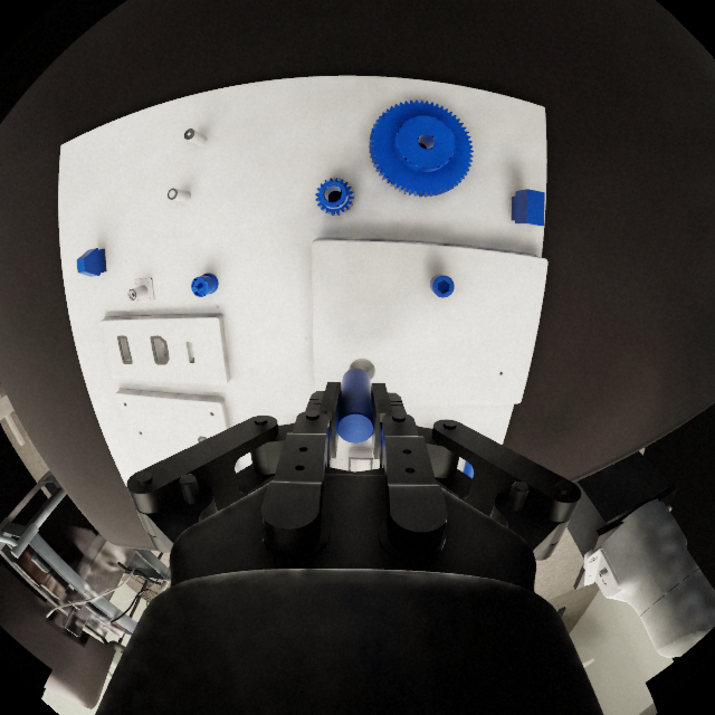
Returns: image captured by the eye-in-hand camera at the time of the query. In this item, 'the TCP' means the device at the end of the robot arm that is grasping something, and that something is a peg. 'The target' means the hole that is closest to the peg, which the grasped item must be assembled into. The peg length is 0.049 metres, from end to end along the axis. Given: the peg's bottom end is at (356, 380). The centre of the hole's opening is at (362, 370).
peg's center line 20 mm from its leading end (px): (355, 397)
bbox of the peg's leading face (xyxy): [341, 367, 370, 393]
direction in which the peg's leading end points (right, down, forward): [0.00, -0.36, 0.93]
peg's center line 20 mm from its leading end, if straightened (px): (355, 398)
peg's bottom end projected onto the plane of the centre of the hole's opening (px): (356, 364)
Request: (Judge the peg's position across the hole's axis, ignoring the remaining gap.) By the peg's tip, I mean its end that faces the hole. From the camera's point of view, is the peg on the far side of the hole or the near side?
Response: The near side
